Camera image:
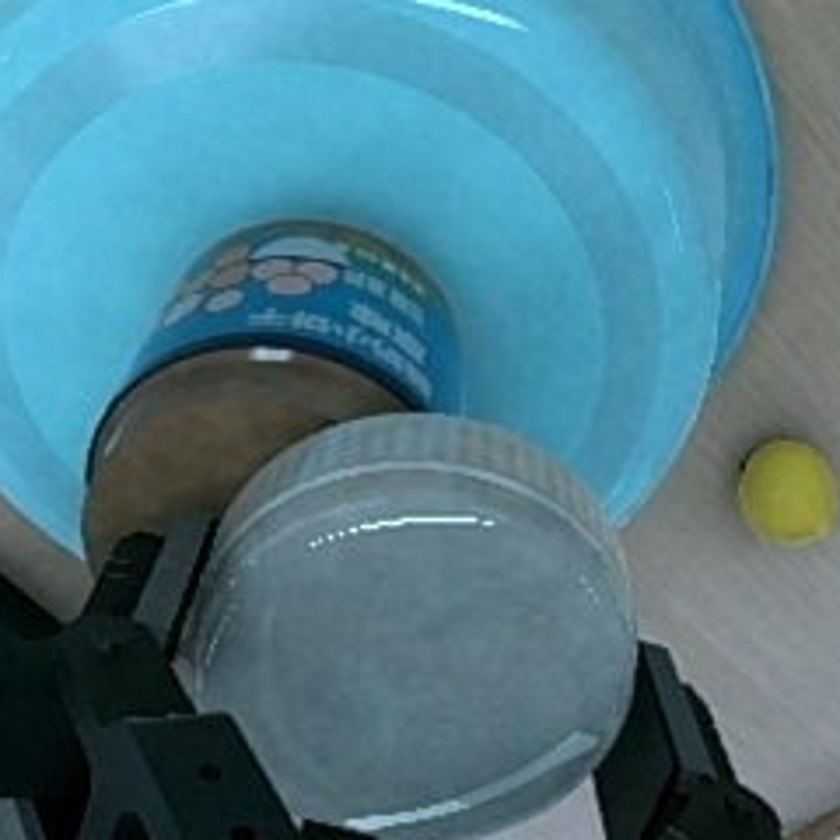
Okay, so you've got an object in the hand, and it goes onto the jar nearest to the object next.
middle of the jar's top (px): (260, 550)
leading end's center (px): (419, 594)
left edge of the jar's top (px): (78, 521)
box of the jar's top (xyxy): [81, 401, 438, 678]
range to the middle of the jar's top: 21.5 cm
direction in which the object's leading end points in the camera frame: [-0.02, -0.42, 0.91]
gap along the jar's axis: 8.9 mm
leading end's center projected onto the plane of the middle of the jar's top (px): (422, 559)
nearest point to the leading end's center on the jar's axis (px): (251, 585)
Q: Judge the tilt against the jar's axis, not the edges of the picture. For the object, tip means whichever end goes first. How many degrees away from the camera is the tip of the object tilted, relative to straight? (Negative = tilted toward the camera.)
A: 5.3°
